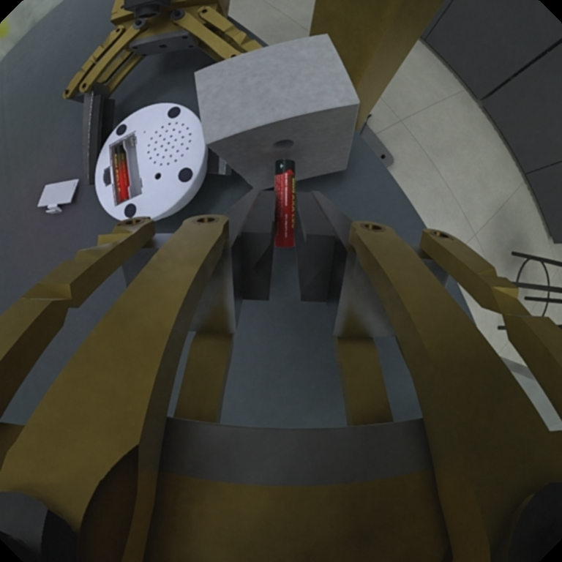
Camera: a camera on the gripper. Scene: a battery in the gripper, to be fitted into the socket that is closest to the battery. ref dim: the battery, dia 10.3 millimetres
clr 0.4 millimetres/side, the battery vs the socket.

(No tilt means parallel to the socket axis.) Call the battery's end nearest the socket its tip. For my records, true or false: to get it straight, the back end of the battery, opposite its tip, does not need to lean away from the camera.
True
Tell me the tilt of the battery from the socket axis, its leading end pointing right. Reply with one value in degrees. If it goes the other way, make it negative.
14
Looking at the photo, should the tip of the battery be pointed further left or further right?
It should be pointed further left.
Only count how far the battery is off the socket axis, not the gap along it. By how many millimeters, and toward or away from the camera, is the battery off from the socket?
8.1 mm away from the camera.
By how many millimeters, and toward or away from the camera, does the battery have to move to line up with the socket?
8.1 mm toward the camera.
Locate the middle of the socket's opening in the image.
[282, 145]
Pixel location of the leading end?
[285, 159]
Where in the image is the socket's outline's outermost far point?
[283, 149]
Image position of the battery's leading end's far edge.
[286, 161]
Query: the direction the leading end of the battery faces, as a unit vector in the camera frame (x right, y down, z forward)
[0.01, -0.97, -0.23]
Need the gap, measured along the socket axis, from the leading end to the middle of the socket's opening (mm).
4.3 mm
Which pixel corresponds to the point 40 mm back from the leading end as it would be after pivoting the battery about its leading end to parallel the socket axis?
[303, 235]
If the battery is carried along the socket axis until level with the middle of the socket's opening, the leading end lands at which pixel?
[283, 152]
